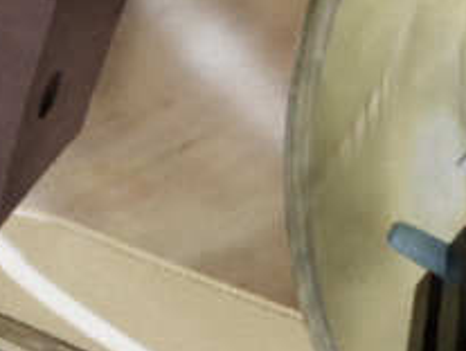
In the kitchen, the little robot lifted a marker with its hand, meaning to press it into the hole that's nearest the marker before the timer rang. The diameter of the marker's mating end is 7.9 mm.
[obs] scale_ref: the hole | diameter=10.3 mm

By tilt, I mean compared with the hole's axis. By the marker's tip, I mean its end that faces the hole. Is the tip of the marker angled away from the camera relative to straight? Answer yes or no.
yes
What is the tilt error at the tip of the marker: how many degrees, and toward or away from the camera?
6° away from the camera
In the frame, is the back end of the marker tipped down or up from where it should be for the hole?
down
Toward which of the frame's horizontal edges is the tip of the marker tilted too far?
Toward the top edge
